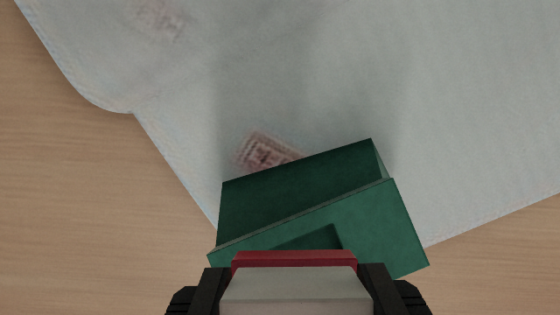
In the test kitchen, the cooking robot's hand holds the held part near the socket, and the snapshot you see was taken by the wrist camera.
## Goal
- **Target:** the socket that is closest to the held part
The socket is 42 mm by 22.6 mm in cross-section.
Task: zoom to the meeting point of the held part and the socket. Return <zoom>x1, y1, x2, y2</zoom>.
<zoom>190, 105, 400, 315</zoom>
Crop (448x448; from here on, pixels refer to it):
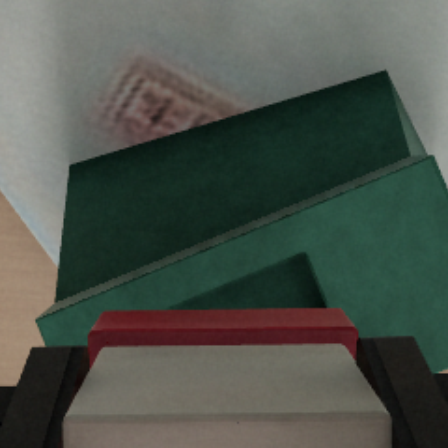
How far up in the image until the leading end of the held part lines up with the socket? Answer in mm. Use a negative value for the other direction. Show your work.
Leading end at (222, 368), socket at (222, 352)
Gap along the axis ≈ 31.1 mm
Pushed straight in, it lands at (222, 339)
Its miss has a component of 13.0 px up in the image
Scale that way ≈ 5.56 px/mm
Offset = 13.0 / 5.56 = 2.3 mm
Answer: -2.3
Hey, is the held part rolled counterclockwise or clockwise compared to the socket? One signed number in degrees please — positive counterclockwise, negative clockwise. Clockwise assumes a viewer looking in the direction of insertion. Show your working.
Across its leading end, its midline runs from (101, 369) to (344, 366)
Matched to the socket, that would run from (110, 414) to (335, 321)
So it's rolled about 22° clockwise
Answer: -22
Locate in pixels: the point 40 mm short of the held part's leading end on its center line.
(225, 427)
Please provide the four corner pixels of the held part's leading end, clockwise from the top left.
(100, 310), (343, 307), (345, 426), (102, 428)
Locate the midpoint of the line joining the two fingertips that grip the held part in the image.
(224, 434)
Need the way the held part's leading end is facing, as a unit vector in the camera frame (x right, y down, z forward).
[0.02, 0.02, 1.00]
